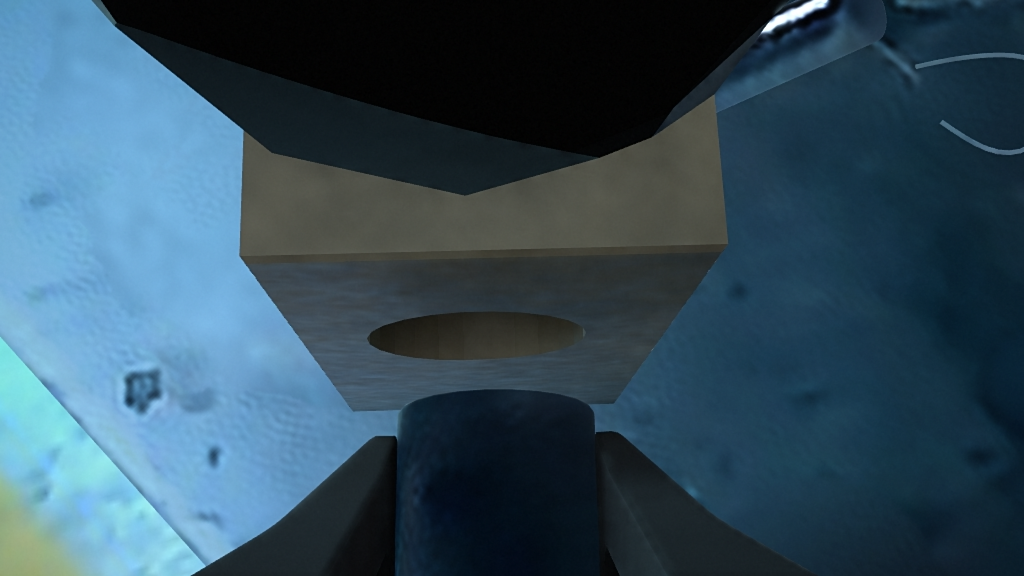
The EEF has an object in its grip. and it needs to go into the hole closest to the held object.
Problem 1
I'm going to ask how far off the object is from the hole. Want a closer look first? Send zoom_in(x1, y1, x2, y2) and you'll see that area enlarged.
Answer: zoom_in(320, 86, 810, 576)
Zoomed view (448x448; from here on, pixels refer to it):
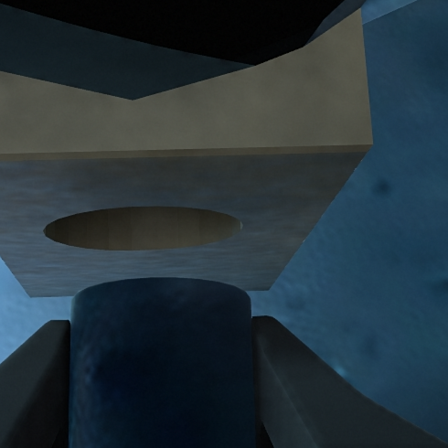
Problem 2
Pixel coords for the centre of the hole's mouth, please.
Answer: x=143, y=230
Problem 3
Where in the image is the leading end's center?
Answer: x=161, y=297
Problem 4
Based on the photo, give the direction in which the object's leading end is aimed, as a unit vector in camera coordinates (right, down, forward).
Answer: [-0.01, -0.94, 0.33]
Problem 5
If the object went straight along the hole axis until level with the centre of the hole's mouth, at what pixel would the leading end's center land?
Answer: x=158, y=217
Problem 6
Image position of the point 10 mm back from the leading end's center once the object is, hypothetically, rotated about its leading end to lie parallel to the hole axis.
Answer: x=163, y=373
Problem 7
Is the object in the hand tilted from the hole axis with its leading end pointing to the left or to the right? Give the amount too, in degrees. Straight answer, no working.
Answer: 1 degree right
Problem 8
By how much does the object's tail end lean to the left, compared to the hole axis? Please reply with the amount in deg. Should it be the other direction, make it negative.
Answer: 1
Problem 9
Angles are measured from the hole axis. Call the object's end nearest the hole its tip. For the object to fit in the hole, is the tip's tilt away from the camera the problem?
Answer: Yes
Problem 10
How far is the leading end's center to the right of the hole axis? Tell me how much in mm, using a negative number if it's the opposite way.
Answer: 2
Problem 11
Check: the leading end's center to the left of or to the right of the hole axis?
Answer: Right
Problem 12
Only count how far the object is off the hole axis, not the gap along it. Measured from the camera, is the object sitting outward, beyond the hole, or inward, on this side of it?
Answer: Inward
